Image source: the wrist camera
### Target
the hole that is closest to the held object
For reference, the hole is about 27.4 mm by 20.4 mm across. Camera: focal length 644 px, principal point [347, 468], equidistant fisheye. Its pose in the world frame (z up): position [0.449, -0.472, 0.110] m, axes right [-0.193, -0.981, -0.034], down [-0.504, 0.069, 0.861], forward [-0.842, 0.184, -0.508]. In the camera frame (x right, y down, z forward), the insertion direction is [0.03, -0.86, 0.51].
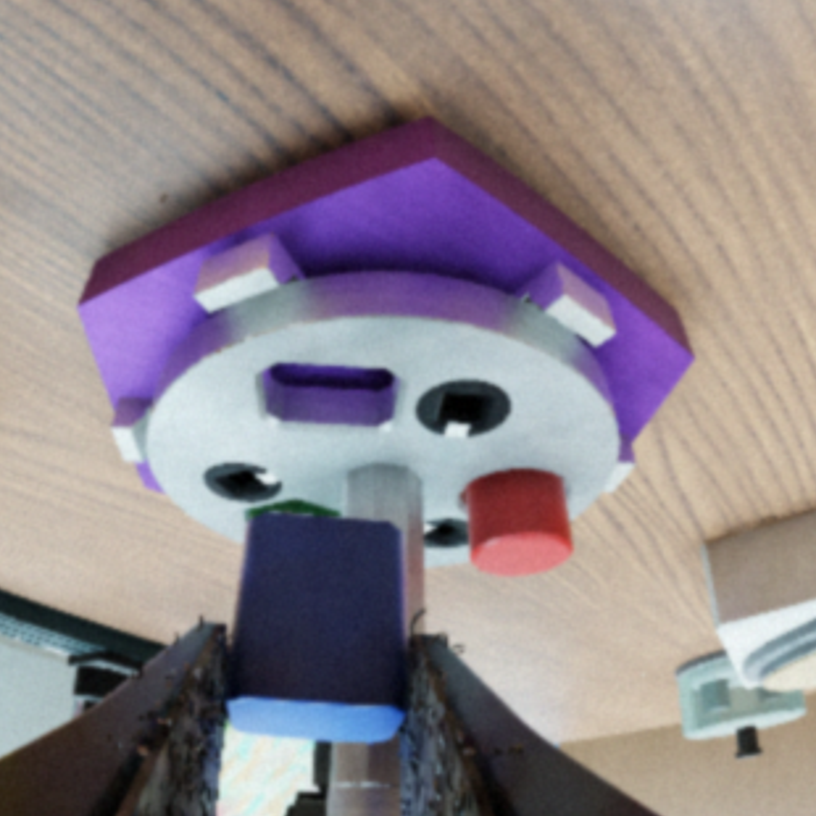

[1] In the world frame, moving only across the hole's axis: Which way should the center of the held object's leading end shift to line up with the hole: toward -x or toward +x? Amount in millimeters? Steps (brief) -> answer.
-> Move to the right ≈ -0.4 mm, along [-0.25, -0.97, 0.00]
Move away from the viewer ≈ 3.6 mm, along [-0.97, 0.25, 0.00]
x: -0.4 × -0.25 + 3.6 × -0.97 = -3.4 mm
Answer: -x, 3.4 mm

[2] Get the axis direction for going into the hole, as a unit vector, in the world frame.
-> [0.00, 0.00, -1.00]

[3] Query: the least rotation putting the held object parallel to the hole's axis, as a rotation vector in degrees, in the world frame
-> [-2, -9, 0]

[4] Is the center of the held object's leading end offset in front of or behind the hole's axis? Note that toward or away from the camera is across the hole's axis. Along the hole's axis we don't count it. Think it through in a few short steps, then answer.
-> Leading end at [323, 544], hole at [330, 401]
Gap along the axis ≈ 33.0 mm
Pushed straight in, it lands at [332, 390]
Its miss has a component of 10.9 px toward the viewer
Scale that way ≈ 3.0 px/mm
Offset = 10.9 / 3.0 = 3.6 mm
Answer: in front

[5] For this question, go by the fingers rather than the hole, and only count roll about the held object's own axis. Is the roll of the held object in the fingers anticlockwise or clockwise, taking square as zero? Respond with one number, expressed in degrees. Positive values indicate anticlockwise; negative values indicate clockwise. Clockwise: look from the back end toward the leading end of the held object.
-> -2

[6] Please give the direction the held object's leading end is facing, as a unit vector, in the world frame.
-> [-0.15, 0.04, -0.99]

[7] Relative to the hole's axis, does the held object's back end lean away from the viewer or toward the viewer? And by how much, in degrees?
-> toward, 9°

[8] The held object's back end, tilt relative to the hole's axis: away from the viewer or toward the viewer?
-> toward

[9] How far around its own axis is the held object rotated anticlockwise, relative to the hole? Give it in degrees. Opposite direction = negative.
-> -2
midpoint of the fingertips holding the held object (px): [317, 661]
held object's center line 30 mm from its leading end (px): [314, 712]
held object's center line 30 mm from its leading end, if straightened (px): [314, 719]
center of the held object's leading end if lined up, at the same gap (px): [321, 552]
